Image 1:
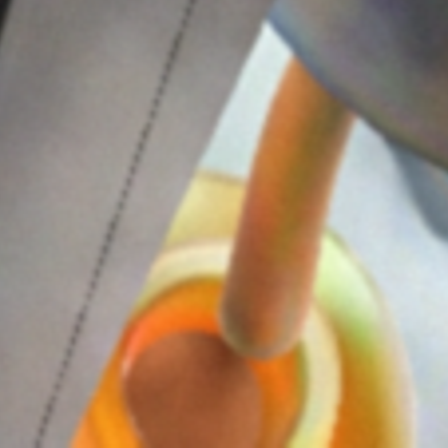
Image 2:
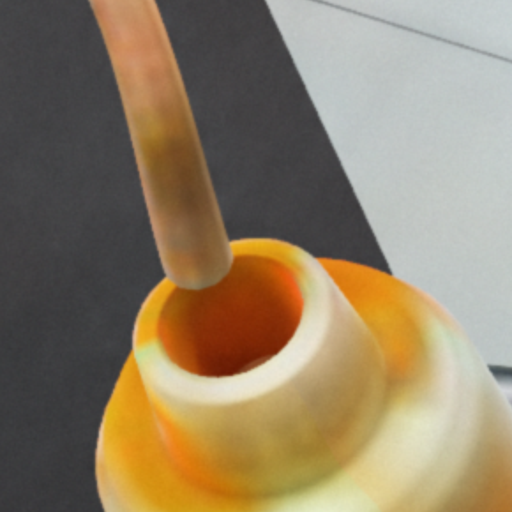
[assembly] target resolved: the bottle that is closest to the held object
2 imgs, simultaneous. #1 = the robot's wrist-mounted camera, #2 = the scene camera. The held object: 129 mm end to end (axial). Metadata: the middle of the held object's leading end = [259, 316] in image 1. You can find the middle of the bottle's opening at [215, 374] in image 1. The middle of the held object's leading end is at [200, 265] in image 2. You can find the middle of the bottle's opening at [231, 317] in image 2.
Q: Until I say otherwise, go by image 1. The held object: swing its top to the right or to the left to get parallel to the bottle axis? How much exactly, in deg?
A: Left, 0.5 degrees
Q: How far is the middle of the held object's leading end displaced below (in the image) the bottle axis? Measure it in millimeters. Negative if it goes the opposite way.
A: -2.0
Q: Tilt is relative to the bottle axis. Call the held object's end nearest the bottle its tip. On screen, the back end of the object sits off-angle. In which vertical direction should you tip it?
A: Down
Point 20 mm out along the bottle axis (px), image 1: [252, 321]
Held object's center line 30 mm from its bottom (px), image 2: [119, 85]
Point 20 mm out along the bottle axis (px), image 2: [168, 197]
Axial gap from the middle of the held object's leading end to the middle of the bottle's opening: 12.0 mm
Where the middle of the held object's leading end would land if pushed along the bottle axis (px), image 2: [237, 336]
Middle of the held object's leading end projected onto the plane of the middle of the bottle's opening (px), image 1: [237, 347]
